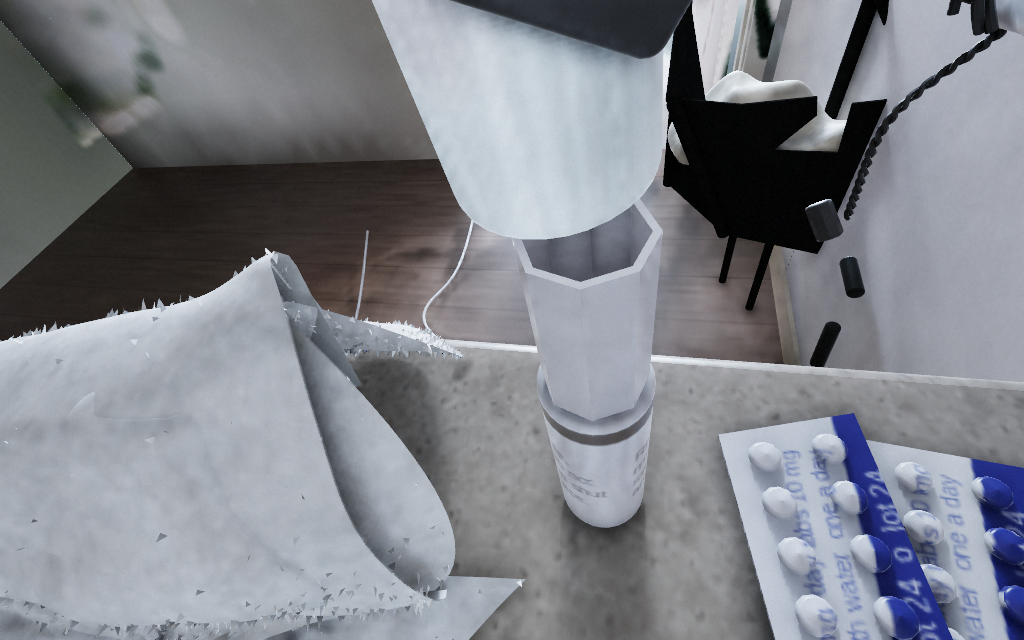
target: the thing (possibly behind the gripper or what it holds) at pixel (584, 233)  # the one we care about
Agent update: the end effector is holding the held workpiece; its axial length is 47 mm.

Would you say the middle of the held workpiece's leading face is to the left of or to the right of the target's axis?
left
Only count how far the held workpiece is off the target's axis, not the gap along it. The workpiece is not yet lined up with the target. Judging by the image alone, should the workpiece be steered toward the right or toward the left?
Toward the right
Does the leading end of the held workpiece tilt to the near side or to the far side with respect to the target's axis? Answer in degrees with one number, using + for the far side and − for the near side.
2
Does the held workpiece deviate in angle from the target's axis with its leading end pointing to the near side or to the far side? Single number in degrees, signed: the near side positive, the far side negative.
-2
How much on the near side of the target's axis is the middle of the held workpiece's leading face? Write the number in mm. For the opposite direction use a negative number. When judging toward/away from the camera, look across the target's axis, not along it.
0.0
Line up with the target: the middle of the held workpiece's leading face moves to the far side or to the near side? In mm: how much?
0.0 mm
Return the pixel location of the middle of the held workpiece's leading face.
(555, 173)
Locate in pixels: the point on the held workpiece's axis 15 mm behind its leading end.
(535, 74)
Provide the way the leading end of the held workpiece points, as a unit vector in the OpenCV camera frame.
[0.24, 0.58, 0.78]
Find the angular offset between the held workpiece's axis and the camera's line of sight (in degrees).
53°
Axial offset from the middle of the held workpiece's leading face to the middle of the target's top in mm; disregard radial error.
12.2 mm
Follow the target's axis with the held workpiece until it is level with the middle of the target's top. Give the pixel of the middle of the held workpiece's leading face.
(563, 235)
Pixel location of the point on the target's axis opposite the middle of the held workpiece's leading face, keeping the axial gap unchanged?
(580, 170)
